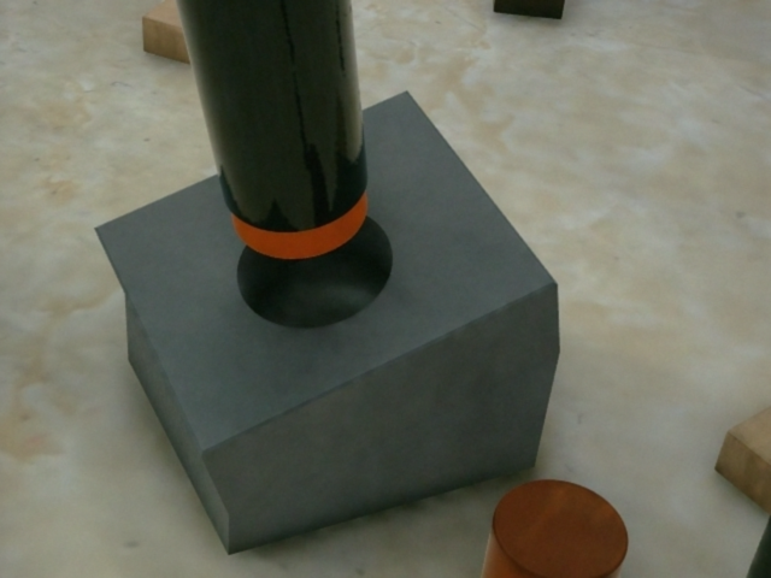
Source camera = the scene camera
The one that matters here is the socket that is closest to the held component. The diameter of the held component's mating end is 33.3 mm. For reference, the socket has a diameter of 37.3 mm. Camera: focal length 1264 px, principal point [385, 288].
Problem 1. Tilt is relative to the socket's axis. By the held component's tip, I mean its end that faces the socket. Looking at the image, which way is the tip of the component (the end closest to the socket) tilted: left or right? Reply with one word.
left
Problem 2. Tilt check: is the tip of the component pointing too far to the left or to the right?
left
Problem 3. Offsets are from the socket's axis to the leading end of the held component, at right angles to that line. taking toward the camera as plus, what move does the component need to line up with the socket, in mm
+5.8 mm
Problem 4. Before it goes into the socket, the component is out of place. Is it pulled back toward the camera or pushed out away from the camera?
Pushed out
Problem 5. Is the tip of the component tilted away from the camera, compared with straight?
No
